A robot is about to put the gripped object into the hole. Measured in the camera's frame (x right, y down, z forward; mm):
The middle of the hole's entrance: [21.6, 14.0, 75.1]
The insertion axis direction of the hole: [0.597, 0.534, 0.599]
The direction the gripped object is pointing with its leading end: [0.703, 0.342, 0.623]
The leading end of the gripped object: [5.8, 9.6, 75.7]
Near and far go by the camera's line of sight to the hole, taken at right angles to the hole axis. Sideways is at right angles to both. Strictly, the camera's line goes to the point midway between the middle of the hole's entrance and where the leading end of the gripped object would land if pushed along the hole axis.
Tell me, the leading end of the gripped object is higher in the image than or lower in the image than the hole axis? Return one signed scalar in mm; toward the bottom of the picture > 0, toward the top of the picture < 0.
7.3
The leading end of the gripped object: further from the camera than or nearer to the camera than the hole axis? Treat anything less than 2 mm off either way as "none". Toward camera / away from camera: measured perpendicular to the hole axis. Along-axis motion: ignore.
further
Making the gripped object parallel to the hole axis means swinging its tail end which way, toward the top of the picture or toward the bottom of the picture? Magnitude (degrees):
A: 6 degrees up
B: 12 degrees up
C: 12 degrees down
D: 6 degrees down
B
